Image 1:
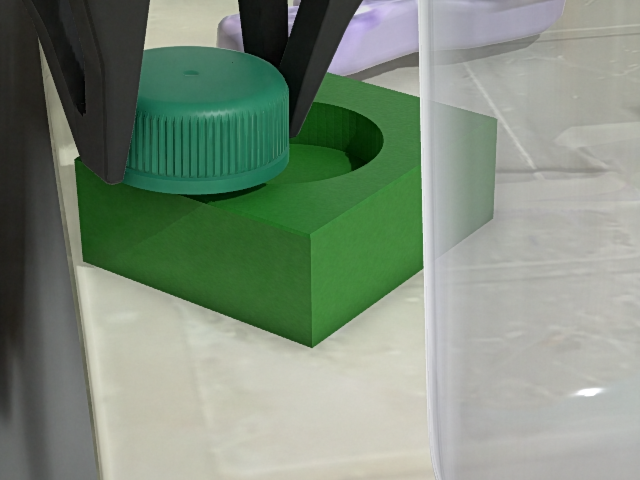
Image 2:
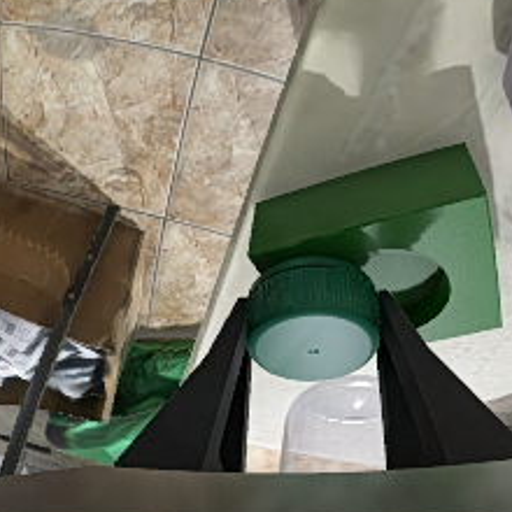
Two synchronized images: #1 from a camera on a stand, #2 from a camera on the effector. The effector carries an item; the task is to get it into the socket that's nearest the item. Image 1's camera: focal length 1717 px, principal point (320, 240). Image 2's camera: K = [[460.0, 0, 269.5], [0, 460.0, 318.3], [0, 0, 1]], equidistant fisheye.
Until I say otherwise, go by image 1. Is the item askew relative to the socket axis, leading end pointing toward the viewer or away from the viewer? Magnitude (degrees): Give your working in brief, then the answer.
If it were straight, the item would be seen about 65° from end-on
It's seen about 67° from end-on
Its tail end leans 67 - 65 = 2° away from the viewer, so its leading end points toward the viewer
So: toward, 2 degrees
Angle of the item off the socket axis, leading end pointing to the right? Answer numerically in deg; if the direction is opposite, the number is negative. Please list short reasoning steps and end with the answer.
Leading end at (191, 154)
10 mm back along its center line: (191, 112)
If it were straight, that would be at (189, 113)
The difference has a component of 2.3 px to the right
At about 4.59 px/mm, that's 2.3 / 4.59 = 0.5 mm
Its tail end leans asin(0.5 / 10) = 3° that way, so its leading end points to the left
So: -3
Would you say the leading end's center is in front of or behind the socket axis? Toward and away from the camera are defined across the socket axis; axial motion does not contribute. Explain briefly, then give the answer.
Image 1: leading end at (191, 154), socket at (284, 140)
Image 2: leading end at (312, 303), socket at (384, 297)
Let g be the gap along the axis, d the offset away from image 1's camera, and s the offset to the right in image 1
s ≈ -20.8 mm
In image 1 it looks -2.8 mm out along the axis: 0.91 g + 0.42 d + 0.01 s = -2.8
In image 2 it looks -0.4 mm out along the axis: 0.78 g - 0.49 d + 0.4 s = -0.4
Solving: g = 2.7 mm, d = -11.9 mm
So: in front
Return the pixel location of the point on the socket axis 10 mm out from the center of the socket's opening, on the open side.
(283, 99)
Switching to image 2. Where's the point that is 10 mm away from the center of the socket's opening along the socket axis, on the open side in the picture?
(386, 321)
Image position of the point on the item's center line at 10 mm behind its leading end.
(313, 327)
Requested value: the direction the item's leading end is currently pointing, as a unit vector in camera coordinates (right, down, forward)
[0.02, -0.79, 0.61]
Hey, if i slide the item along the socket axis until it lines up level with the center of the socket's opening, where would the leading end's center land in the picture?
(312, 296)
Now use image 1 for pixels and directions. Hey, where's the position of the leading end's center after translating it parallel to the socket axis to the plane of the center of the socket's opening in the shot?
(192, 165)
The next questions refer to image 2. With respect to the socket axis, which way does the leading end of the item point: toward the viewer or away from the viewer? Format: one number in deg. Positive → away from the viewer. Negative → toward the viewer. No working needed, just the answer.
0
